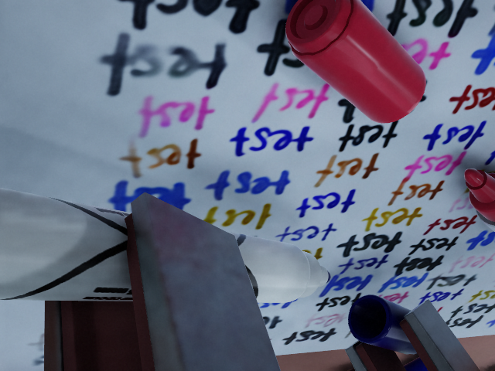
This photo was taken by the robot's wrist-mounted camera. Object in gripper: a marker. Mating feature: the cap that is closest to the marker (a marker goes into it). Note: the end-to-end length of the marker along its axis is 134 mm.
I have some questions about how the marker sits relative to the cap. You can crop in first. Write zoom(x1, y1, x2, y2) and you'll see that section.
zoom(210, 141, 440, 371)
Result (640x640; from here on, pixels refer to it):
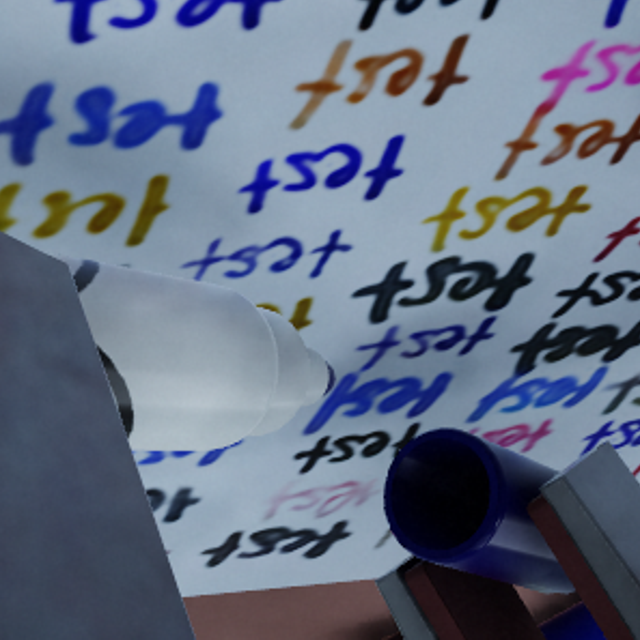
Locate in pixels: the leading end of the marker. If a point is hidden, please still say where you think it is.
(330, 379)
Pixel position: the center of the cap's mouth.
(439, 493)
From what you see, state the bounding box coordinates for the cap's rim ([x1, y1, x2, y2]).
[391, 437, 490, 550]
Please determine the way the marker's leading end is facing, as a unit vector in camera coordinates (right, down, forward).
[0.55, 0.17, 0.82]
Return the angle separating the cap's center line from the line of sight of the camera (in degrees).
31°
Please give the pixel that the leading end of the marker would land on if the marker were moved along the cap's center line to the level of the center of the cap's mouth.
(466, 434)
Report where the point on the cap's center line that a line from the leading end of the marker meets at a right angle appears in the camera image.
(299, 444)
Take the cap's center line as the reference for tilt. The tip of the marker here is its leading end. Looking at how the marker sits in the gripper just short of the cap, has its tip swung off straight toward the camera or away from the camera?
Its tip has swung 10° away from the camera.
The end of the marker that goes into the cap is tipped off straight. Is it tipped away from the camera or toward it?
away
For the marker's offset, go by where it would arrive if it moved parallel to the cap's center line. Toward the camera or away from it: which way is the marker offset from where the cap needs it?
Toward
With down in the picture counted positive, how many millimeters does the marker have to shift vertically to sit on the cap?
7.8 mm
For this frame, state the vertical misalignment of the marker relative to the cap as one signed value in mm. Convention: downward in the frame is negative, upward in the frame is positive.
+7.8 mm
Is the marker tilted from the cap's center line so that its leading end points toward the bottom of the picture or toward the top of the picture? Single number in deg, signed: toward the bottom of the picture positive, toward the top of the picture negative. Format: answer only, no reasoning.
-7
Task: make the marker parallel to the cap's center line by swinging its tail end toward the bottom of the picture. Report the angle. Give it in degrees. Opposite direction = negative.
-7
